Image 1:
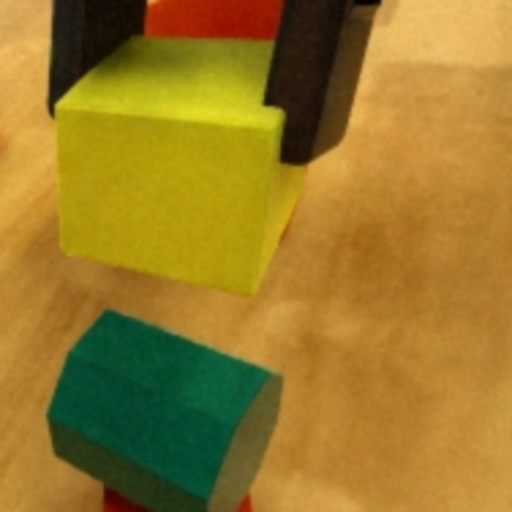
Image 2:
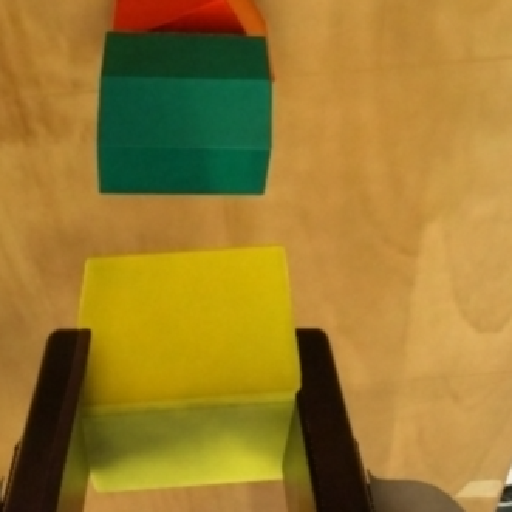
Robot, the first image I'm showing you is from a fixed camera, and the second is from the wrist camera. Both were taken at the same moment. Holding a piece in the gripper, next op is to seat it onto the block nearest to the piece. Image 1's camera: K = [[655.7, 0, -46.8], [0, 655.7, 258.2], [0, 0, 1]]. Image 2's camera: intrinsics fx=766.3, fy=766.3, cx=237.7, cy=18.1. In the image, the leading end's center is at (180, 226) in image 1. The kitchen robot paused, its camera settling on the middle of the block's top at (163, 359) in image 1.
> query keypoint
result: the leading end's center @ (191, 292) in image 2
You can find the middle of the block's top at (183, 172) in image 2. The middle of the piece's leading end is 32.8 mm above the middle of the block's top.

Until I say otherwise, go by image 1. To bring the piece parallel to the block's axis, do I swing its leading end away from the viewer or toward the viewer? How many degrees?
0°
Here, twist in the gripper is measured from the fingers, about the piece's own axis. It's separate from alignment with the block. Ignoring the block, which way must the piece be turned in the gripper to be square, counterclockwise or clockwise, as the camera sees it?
It must be turned clockwise in the gripper.
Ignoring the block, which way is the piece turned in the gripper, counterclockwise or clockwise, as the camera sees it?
It's turned counterclockwise in the gripper.
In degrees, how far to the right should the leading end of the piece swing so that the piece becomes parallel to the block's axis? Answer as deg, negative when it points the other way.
0
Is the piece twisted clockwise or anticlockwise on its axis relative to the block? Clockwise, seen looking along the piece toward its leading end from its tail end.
Anticlockwise
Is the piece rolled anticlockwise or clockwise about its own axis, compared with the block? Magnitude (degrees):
8° anticlockwise
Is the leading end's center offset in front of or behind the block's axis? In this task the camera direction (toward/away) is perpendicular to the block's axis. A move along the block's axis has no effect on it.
Behind
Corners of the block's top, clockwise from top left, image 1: (107, 304), (271, 370), (233, 428), (65, 350)
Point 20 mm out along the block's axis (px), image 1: (162, 289)
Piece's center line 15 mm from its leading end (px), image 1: (180, 155)
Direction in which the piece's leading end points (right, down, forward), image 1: [0.21, 0.77, 0.60]
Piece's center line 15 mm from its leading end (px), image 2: (192, 371)
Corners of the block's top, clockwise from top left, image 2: (95, 143), (272, 147), (263, 198), (97, 195)
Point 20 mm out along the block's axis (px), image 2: (183, 248)
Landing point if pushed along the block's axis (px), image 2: (190, 158)
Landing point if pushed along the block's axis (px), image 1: (179, 348)
